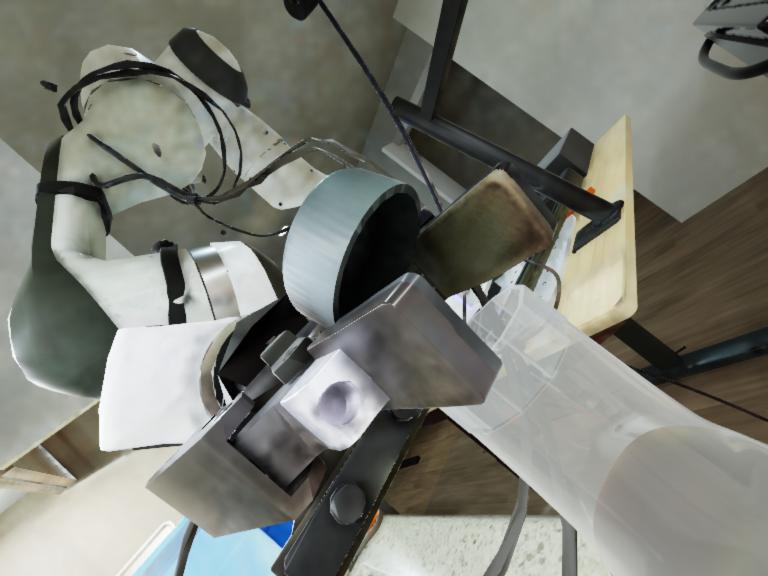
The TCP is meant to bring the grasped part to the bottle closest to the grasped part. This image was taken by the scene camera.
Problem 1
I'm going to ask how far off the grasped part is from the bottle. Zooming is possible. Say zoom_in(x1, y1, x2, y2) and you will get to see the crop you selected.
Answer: zoom_in(270, 140, 620, 490)
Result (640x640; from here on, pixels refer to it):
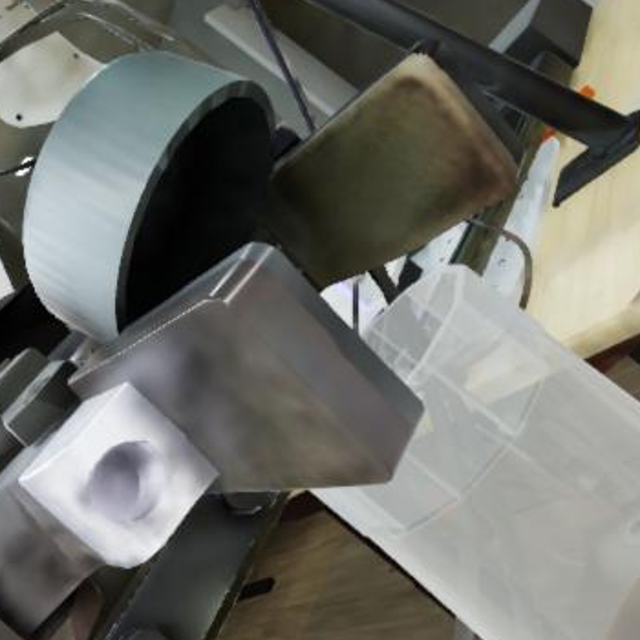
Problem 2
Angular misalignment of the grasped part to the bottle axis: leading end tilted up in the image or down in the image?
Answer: up
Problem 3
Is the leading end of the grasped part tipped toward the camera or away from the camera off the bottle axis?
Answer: toward
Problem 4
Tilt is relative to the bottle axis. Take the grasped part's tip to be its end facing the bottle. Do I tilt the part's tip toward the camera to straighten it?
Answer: No.
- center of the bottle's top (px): (369, 365)
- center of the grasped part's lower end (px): (208, 230)
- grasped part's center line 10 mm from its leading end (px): (150, 205)
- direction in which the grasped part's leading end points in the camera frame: [0.85, 0.39, -0.36]
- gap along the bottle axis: 28 mm
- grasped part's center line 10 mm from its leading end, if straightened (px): (153, 186)
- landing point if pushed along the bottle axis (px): (372, 361)
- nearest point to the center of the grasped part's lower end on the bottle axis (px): (205, 234)
